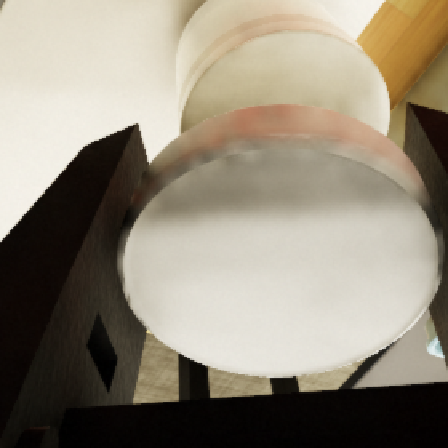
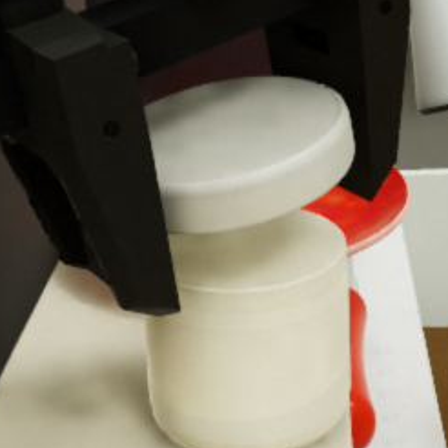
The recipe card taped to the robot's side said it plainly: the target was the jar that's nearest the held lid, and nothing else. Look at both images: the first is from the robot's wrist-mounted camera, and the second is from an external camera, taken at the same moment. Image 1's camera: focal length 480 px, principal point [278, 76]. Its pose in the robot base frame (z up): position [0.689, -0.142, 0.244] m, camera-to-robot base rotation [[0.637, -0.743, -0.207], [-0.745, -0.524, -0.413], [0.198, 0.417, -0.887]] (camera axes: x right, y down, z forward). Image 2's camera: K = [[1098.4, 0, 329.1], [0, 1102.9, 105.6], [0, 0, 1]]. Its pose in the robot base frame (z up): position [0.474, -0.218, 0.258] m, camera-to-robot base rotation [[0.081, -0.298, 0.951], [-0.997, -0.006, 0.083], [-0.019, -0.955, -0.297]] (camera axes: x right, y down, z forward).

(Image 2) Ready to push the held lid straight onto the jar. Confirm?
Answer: Not yet. Tilt the held lid's tail end 8 degrees right and 6 degrees to the far side, pivoting on its leading end. Shift the held lid 1.7 mm right and 7.9 mm to the far side. Then push it straight on.

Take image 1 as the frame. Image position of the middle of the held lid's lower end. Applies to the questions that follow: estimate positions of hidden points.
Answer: [280, 231]

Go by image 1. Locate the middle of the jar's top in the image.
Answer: [289, 132]

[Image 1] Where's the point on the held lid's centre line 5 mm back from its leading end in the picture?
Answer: [281, 256]

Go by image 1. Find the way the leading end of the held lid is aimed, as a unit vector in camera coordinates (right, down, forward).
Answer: [-0.02, -0.44, 0.90]

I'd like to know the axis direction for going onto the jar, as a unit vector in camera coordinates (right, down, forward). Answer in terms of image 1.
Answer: [-0.20, -0.42, 0.89]

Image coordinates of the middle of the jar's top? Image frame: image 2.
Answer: [244, 242]

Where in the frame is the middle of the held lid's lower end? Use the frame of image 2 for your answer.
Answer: [231, 169]

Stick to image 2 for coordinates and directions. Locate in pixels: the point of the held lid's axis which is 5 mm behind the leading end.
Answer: [226, 144]

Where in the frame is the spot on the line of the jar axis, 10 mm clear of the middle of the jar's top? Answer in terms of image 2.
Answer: [241, 194]

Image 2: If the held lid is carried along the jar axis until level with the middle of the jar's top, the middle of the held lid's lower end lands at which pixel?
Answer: [236, 261]

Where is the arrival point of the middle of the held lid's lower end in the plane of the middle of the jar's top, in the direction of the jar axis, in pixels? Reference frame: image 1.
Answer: [260, 162]
